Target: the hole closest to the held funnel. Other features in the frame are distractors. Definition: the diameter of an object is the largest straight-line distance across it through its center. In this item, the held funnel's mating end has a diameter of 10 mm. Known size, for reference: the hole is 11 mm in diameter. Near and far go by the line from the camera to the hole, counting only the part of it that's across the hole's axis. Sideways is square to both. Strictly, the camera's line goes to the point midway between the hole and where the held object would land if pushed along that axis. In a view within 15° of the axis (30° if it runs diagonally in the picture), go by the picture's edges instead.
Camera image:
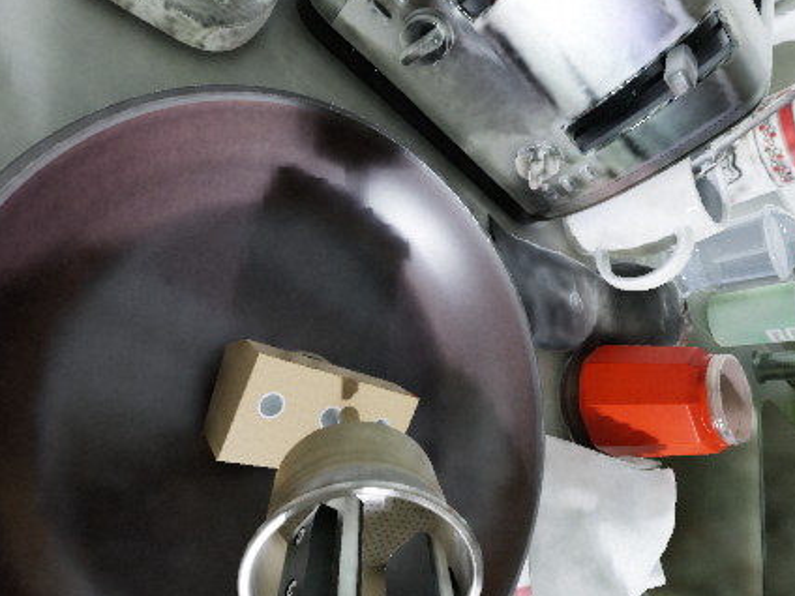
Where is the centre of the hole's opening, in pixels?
(330, 418)
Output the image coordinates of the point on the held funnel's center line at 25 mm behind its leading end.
(351, 444)
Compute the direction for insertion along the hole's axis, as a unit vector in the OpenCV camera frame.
[-0.50, -0.24, 0.83]
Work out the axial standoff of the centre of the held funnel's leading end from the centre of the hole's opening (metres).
0.0089
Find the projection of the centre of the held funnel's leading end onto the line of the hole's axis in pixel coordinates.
(338, 425)
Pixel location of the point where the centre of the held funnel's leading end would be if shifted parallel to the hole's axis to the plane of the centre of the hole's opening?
(340, 408)
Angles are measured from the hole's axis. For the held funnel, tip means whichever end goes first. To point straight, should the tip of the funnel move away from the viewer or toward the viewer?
toward
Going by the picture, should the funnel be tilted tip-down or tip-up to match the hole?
tip-down
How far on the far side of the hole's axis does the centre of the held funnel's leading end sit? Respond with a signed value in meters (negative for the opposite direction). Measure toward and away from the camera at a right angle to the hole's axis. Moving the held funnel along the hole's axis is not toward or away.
0.0009
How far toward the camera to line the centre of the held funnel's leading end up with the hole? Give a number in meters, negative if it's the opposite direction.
0.0009
